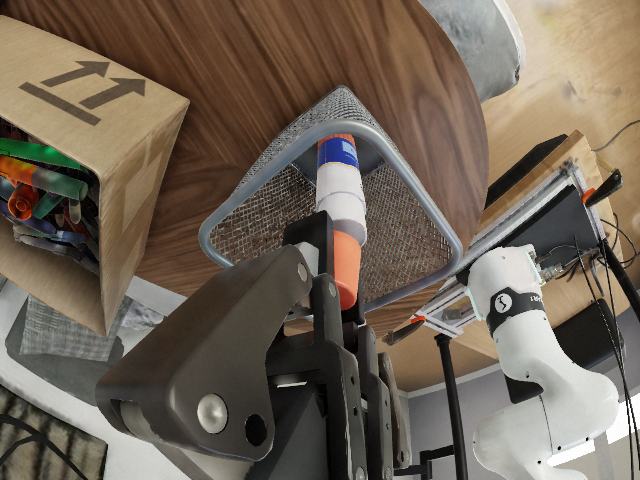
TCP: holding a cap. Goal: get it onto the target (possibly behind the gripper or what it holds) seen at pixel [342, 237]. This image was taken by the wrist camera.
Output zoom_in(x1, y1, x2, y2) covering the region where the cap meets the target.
zoom_in(280, 190, 410, 320)
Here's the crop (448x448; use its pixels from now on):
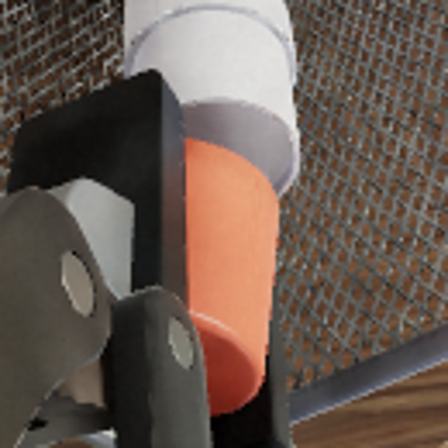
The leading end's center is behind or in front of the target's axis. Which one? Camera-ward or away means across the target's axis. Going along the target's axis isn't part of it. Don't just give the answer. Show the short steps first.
Leading end at [179, 204], target at [215, 163]
Gap along the axis ≈ 5.0 mm
Pushed straight on, it lands at [178, 178]
Its miss has a component of 13.9 px away from the viewer
Scale that way ≈ 5.28 px/mm
Offset = 13.9 / 5.28 = 2.6 mm
Answer: Behind
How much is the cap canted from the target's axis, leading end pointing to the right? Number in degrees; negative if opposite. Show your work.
Leading end at [179, 204]
10 mm back along its center line: [169, 264]
If it were straight, that would be at [180, 261]
The difference has a component of 10.7 px to the left
At about 7.87 px/mm, that's 10.7 / 7.87 = 1.4 mm
Its back end leans asin(1.4 / 10) = 8° that way, so its leading end points to the right
Answer: 8
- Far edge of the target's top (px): [217, 221]
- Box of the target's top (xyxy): [130, 97, 300, 220]
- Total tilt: 9°
